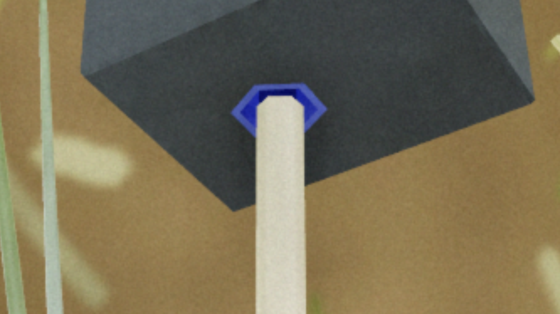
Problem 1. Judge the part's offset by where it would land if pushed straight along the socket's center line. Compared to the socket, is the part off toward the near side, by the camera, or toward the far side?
Toward the near side, 4.7 mm.
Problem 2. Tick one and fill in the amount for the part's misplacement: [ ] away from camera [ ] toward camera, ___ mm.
Toward camera, 4.7 mm
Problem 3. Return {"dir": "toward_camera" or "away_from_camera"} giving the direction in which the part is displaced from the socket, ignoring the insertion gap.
{"dir": "toward_camera"}
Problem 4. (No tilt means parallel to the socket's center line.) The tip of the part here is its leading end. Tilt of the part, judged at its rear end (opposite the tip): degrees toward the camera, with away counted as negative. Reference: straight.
-10°
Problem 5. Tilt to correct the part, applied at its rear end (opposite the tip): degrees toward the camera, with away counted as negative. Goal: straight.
10°
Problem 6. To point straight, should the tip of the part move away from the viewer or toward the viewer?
away
